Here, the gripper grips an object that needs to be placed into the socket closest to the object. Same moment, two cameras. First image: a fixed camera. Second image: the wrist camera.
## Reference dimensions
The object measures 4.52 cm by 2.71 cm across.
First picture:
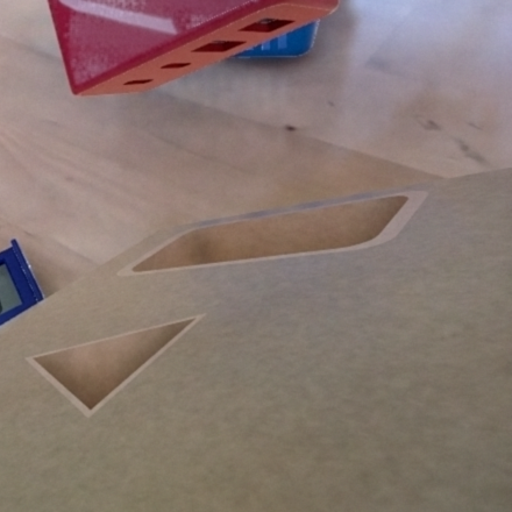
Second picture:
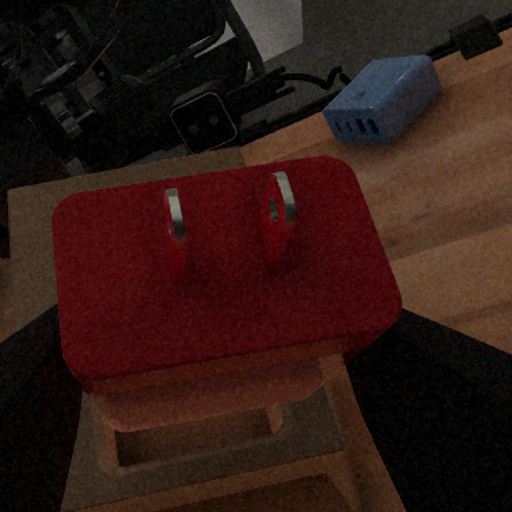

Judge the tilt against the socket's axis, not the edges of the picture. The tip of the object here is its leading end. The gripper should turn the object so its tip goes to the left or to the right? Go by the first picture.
So the tip goes to the right.

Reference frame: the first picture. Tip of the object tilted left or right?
Left

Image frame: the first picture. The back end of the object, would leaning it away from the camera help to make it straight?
No

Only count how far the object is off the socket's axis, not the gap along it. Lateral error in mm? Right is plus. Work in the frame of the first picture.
-2.8 mm

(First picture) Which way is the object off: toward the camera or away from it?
Away from the camera, 3.3 mm.

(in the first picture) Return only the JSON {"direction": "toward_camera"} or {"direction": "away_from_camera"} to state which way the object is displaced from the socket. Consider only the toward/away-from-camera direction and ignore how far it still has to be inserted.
{"direction": "away_from_camera"}
